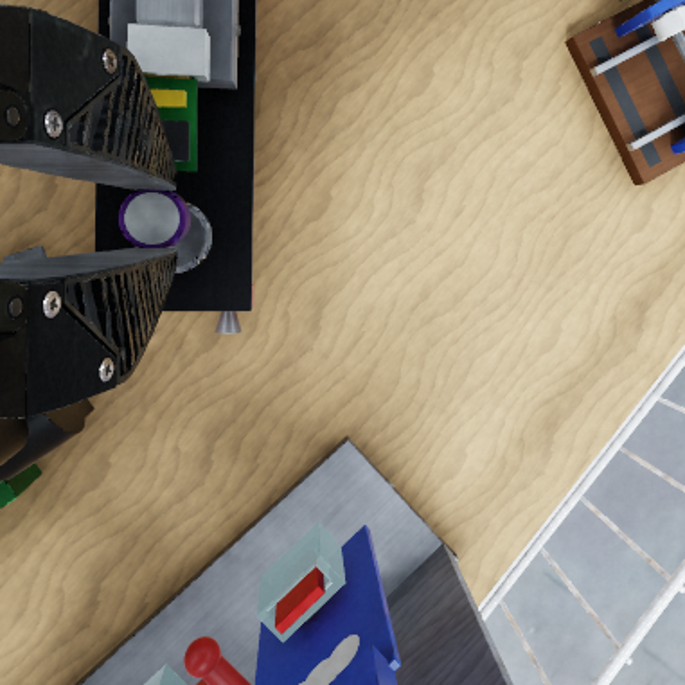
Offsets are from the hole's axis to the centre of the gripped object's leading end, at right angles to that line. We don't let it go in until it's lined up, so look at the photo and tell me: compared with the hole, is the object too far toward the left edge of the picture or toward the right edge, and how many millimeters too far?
Toward the left edge, 1.5 mm
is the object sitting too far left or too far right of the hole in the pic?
too far left
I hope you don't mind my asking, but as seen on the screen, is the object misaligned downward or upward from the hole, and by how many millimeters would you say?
Upward, 5.4 mm
